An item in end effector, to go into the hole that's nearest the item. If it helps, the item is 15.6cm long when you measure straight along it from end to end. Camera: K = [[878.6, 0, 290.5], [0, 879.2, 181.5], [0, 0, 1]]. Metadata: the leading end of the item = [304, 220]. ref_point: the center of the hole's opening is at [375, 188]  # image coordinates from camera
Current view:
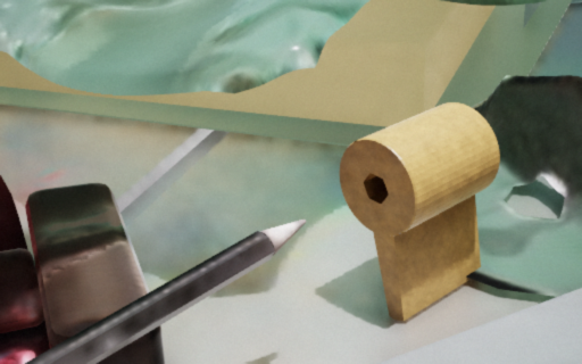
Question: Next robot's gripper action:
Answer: Swing the item's rear end 4° up in the image and 6° closer to the camera, pivoting on its leading end. Shift the item 1.5 mm farther from the camera. Then guide it straight in.
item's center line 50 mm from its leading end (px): [129, 323]
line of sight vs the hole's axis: 48°
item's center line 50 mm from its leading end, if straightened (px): [129, 304]
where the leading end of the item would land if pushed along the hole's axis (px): [378, 185]
